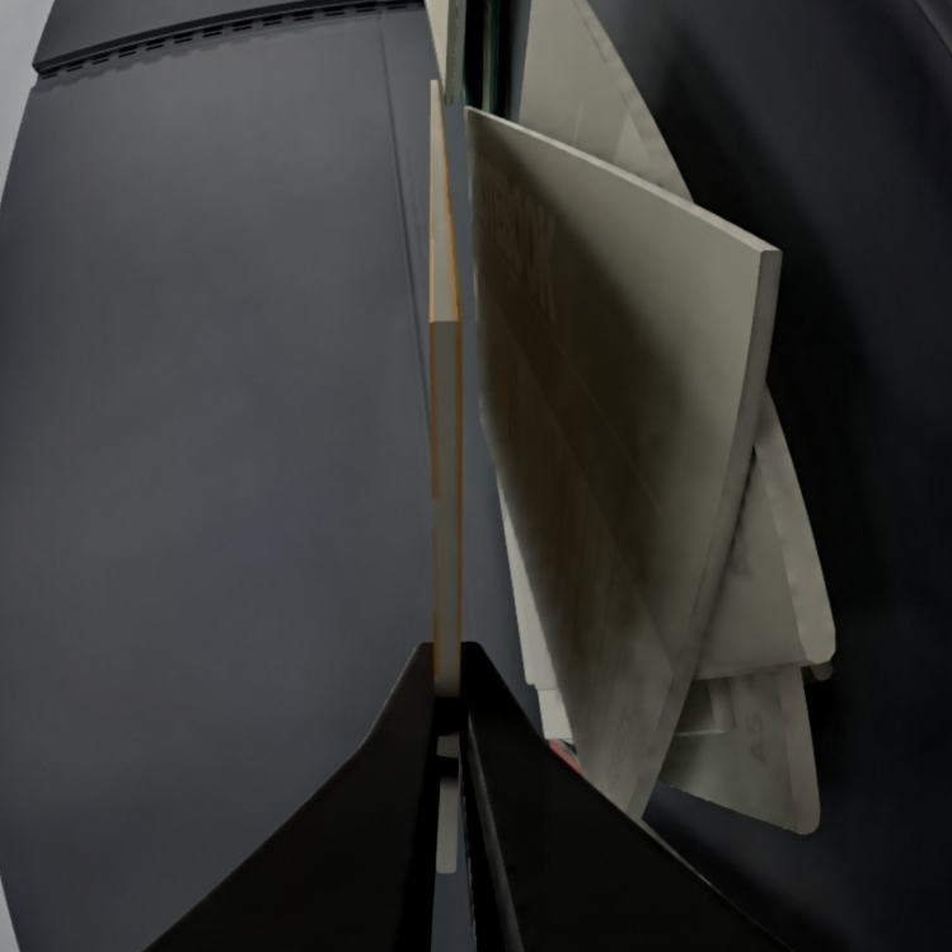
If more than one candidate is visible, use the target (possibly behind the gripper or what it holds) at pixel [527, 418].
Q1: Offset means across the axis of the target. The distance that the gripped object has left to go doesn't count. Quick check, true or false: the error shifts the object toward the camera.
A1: True
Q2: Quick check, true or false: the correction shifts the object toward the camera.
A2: False
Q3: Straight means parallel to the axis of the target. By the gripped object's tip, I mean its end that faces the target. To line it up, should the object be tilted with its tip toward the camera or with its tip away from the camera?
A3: Tilt it 3° with its tip away from the camera.
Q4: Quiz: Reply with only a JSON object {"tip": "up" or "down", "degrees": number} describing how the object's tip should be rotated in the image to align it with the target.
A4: {"tip": "up", "degrees": 5}
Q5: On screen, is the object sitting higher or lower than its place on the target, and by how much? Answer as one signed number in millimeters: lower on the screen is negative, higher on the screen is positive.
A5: +9.8 mm
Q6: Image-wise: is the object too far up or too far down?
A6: Too far up
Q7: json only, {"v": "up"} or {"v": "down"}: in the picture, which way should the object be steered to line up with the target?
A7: {"v": "down"}
